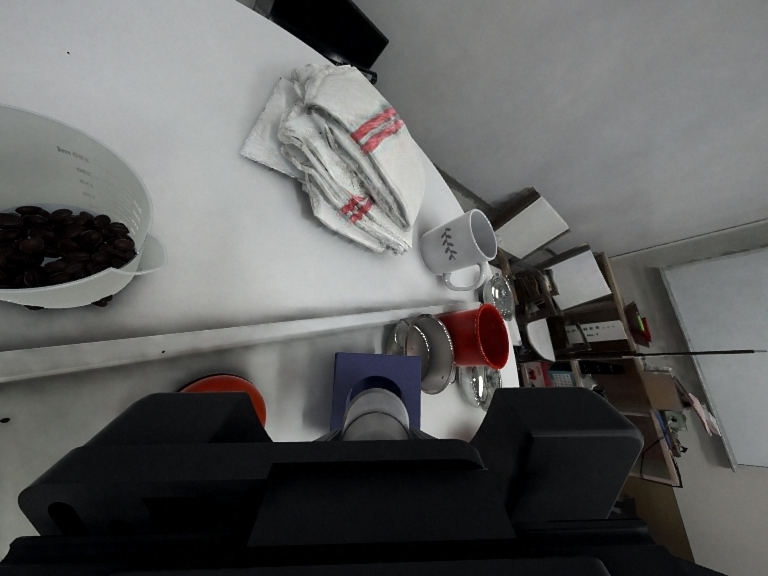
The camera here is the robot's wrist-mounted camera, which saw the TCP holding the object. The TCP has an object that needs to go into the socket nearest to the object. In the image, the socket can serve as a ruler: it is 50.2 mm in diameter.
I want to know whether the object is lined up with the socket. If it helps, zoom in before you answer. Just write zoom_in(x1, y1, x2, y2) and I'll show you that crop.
zoom_in(300, 340, 440, 480)
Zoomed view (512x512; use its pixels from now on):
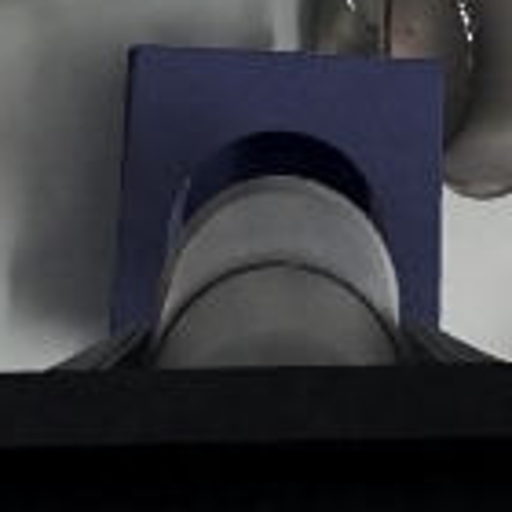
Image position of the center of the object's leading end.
(278, 302)
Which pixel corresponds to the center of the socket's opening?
(277, 246)
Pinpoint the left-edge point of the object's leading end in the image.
(158, 302)
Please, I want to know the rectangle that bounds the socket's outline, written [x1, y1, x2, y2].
[167, 130, 386, 369]
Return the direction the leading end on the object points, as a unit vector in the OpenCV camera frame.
[-0.03, 0.24, 0.97]
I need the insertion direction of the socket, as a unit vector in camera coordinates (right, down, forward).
[-0.03, 0.25, 0.97]
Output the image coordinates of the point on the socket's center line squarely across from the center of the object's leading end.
(277, 281)
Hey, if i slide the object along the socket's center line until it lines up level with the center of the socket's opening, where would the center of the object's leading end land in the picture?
(277, 264)
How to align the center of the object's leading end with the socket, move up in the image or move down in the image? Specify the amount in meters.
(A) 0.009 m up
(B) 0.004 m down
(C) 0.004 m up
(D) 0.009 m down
C
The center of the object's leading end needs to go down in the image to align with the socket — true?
No
